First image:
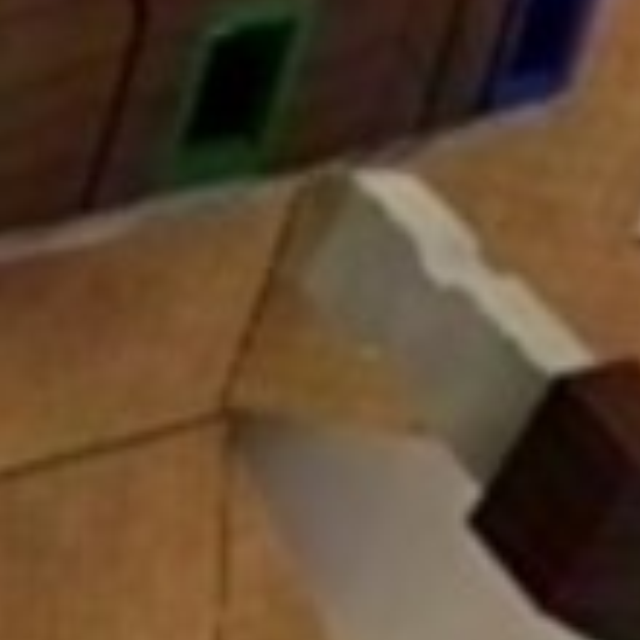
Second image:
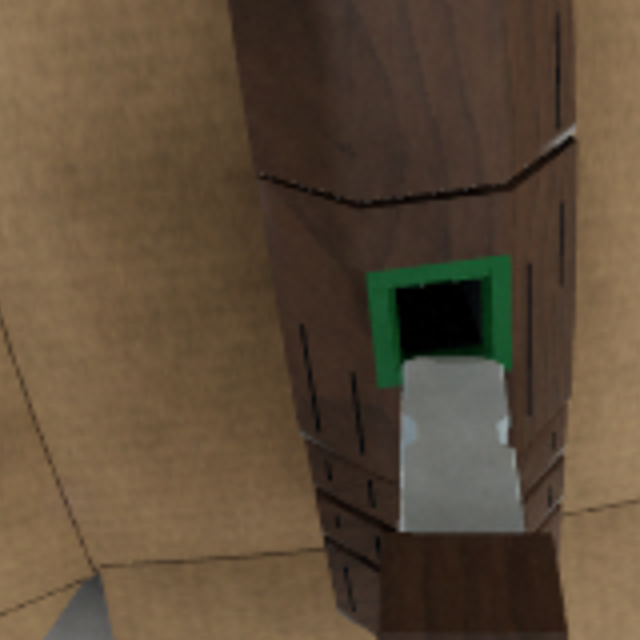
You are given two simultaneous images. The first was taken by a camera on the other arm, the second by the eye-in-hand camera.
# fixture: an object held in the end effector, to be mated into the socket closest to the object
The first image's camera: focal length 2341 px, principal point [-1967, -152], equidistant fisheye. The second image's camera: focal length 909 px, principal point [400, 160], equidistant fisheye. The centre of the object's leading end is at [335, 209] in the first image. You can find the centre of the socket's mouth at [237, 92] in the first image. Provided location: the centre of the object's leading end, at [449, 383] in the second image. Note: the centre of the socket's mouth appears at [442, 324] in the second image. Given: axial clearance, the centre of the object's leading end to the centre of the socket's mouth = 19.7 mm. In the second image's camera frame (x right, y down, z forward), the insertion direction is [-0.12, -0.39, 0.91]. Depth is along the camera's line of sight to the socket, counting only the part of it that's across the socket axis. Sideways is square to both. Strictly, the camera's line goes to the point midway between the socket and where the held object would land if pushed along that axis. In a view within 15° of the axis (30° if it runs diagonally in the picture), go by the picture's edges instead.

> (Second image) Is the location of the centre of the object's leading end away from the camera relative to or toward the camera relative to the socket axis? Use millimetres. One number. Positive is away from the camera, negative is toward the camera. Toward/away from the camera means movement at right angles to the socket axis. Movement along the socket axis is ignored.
-4.5
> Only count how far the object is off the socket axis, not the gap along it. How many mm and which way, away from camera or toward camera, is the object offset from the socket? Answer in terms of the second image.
4.5 mm toward the camera.
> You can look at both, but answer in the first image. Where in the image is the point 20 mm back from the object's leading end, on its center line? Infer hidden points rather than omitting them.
[461, 339]
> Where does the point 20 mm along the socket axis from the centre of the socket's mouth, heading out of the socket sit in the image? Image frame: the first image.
[366, 185]
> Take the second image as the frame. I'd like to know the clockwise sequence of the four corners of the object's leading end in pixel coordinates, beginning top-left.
[411, 350], [491, 352], [485, 413], [408, 412]
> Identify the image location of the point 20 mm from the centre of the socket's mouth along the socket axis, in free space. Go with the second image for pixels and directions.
[466, 407]
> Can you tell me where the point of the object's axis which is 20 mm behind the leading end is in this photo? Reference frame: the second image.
[455, 493]
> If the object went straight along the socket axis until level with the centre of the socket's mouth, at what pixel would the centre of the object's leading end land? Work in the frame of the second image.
[426, 302]
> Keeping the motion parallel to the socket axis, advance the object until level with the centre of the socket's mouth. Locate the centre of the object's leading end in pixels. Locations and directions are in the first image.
[209, 115]
